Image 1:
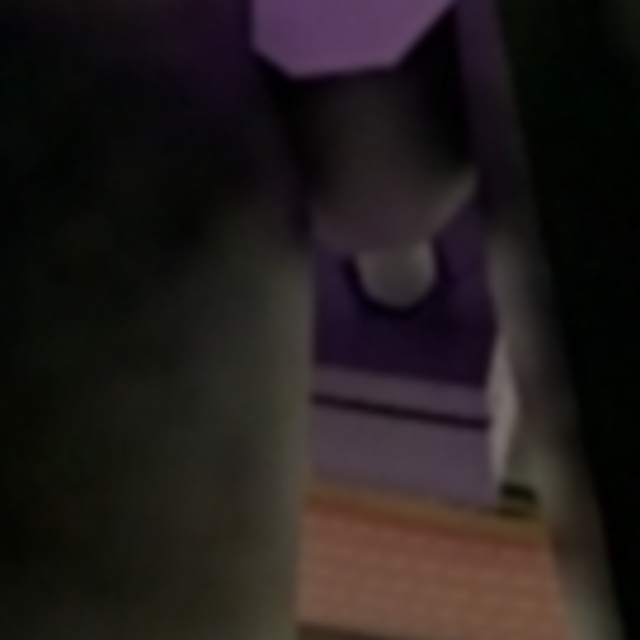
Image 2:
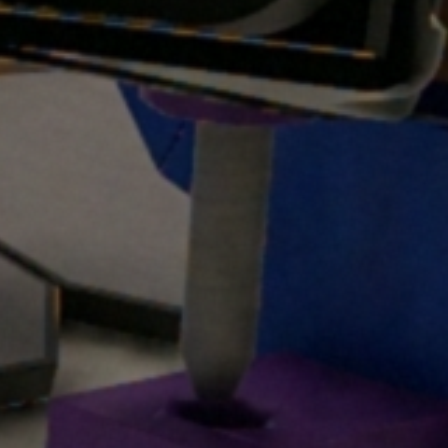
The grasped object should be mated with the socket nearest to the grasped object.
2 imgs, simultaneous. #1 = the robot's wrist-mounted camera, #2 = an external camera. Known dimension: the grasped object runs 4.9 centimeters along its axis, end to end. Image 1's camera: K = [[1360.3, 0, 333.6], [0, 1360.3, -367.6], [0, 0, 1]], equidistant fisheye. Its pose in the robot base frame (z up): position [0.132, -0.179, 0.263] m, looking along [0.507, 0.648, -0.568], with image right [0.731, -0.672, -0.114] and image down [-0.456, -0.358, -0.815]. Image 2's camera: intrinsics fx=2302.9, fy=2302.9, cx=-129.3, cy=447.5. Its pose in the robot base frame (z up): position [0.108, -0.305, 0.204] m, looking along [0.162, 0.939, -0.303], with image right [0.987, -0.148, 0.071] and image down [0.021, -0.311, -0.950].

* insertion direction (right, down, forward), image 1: [0.11, 0.81, 0.57]
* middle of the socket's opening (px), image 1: (398, 277)
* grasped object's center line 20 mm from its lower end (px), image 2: (232, 156)
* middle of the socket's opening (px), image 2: (219, 411)
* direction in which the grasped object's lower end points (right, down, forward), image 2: [-0.02, 0.93, 0.36]
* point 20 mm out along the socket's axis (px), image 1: (378, 162)

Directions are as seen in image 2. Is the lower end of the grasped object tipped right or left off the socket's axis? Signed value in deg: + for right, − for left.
2

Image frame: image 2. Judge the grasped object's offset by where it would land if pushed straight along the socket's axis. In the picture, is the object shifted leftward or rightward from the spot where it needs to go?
It's shifted leftward.
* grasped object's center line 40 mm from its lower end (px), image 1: (351, 54)

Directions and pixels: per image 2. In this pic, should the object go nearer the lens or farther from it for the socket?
Farther
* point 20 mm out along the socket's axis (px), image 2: (248, 170)
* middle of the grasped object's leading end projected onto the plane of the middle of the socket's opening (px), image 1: (403, 299)
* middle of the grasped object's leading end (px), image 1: (402, 291)
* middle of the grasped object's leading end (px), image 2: (213, 398)
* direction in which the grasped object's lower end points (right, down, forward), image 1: [0.12, 0.77, 0.63]
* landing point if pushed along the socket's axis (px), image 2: (211, 418)

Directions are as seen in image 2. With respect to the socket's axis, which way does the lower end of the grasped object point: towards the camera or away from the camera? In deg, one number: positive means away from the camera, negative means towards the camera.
4

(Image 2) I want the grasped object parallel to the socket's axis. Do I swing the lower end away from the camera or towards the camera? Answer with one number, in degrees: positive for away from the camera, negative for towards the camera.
-4

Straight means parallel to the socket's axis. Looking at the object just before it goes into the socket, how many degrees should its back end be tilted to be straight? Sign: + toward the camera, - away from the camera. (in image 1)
-4°

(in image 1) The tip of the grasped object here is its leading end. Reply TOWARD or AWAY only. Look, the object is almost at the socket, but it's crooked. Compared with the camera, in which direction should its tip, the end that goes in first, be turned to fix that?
TOWARD
